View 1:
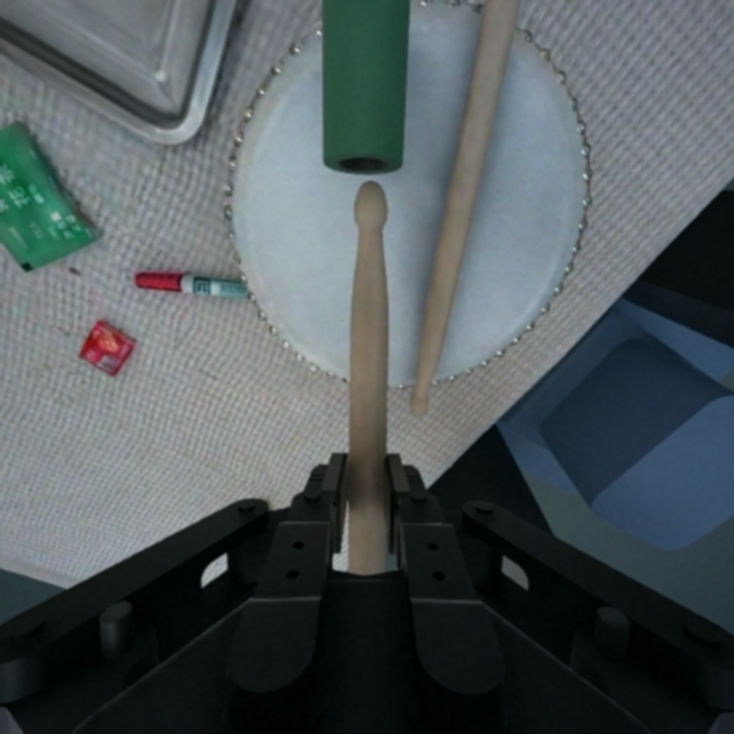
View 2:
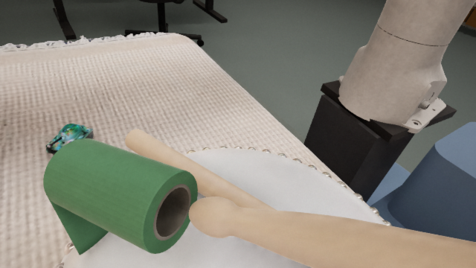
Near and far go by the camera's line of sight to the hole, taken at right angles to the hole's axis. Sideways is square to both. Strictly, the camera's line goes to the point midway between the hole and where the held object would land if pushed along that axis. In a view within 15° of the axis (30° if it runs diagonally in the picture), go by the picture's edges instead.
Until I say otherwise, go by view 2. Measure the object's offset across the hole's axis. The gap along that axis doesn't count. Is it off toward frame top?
Yes

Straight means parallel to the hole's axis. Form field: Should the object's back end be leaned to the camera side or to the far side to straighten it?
The back end should be leaned 10° to the far side.

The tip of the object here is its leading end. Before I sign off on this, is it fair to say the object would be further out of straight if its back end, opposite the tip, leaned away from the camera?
No

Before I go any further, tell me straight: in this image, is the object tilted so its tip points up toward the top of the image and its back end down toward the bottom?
No

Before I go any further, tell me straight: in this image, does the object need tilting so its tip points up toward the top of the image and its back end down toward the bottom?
Yes

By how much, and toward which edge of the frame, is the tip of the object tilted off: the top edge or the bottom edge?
7° toward the bottom edge

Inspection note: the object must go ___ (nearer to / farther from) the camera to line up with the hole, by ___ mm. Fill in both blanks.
Nearer to, 2 mm
